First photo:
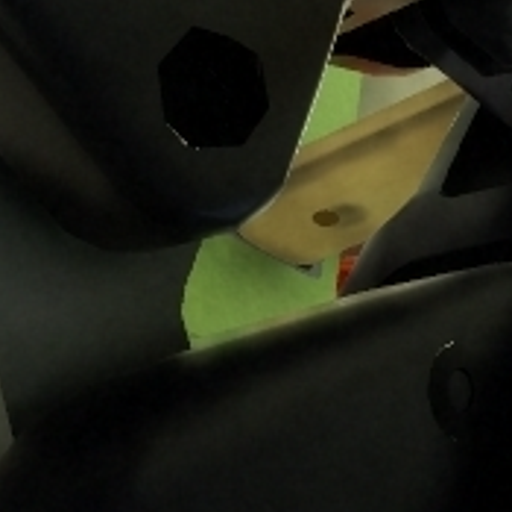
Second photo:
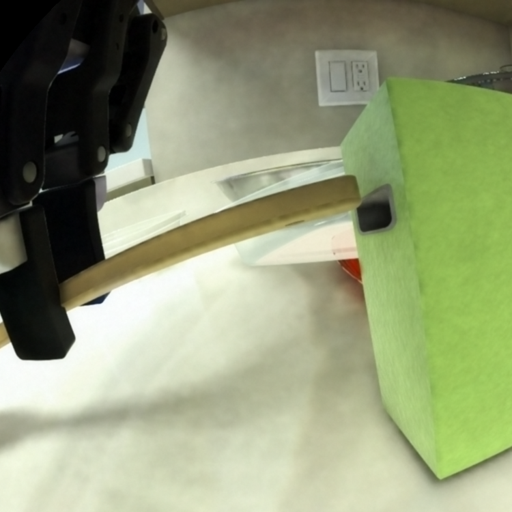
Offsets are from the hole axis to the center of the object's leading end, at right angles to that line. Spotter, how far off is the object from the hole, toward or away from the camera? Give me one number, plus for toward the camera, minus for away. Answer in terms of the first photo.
+6.3 mm
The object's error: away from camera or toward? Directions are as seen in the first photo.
Toward the camera.
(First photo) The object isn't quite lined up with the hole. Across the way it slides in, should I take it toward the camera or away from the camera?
away
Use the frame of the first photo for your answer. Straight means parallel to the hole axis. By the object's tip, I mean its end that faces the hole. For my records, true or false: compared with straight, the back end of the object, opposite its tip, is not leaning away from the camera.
False
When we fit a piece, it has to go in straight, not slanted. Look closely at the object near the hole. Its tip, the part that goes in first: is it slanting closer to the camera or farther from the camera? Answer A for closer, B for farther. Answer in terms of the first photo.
A
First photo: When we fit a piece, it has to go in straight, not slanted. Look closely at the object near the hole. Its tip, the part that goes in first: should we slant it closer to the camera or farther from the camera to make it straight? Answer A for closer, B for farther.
B
